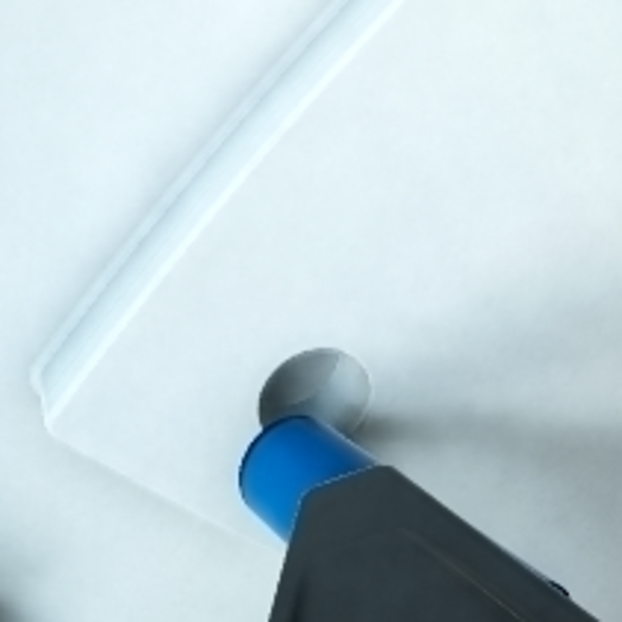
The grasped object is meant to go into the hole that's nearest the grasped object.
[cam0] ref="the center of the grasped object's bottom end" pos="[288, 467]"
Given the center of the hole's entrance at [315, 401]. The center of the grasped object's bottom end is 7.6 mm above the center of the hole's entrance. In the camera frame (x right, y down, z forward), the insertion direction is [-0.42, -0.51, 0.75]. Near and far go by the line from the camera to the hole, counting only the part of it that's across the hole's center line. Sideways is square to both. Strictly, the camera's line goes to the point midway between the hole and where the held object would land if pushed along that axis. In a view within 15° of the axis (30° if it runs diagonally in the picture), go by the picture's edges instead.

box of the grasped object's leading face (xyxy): [237, 413, 337, 519]
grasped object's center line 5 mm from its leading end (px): [306, 482]
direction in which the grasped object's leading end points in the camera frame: [-0.59, -0.35, 0.72]
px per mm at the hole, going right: 7.0
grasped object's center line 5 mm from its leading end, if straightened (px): [299, 488]
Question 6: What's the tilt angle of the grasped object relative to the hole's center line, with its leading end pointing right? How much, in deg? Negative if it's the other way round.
-14
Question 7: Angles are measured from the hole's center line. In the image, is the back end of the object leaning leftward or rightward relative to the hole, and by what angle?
Rightward, 14°
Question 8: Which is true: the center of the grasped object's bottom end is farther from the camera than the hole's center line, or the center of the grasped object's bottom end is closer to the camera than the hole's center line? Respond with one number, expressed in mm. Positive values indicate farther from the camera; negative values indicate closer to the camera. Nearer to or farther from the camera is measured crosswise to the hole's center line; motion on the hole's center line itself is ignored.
1.9
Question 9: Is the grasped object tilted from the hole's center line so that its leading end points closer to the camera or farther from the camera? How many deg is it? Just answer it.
farther, 2°
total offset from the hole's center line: 8.2 mm
